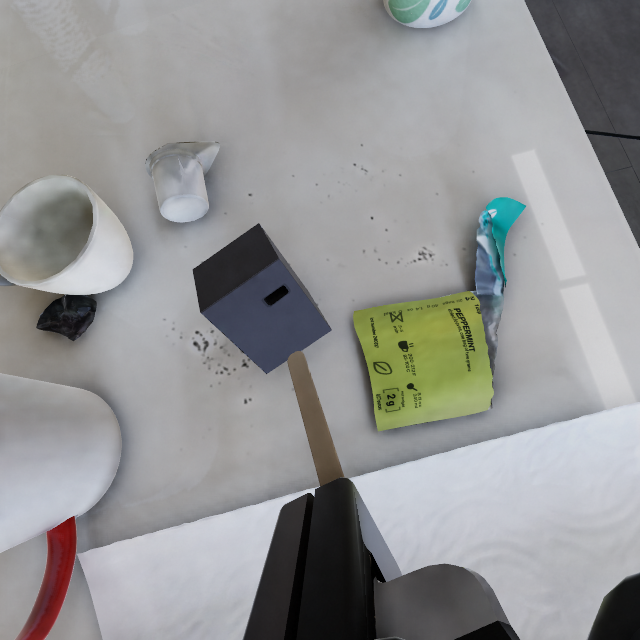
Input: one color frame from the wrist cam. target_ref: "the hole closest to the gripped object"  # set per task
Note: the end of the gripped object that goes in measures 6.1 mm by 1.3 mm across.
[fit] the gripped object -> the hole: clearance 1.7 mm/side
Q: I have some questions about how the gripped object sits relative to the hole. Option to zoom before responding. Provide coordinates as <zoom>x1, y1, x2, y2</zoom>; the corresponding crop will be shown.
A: <zoom>190, 250, 400, 460</zoom>
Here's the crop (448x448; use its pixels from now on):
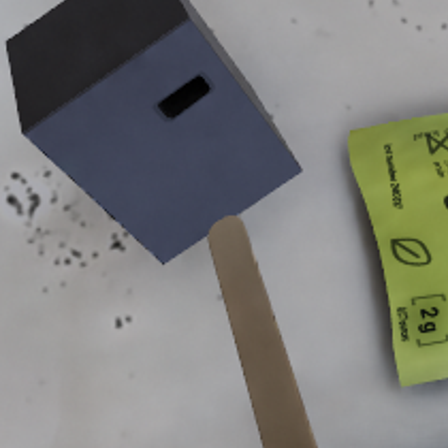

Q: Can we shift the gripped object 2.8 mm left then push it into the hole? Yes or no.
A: No. That move goes the wrong way. Tilt the gripped object's rear end 5 degrees right and 2 degrees away from the camera, pivoting on its leading end. Move the gripped object 2.8 mm right. Then push it straight in.
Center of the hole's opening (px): x=184, y=97
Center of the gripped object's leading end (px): x=222, y=221
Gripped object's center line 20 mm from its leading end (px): x=252, y=324
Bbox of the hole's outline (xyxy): [158, 75, 209, 118]
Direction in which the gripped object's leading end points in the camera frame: [-0.24, -0.58, 0.78]
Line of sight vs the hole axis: 35 degrees
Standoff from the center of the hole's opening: 32.7 mm
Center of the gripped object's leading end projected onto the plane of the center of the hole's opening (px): x=169, y=102
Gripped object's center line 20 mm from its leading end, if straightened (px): x=268, y=322
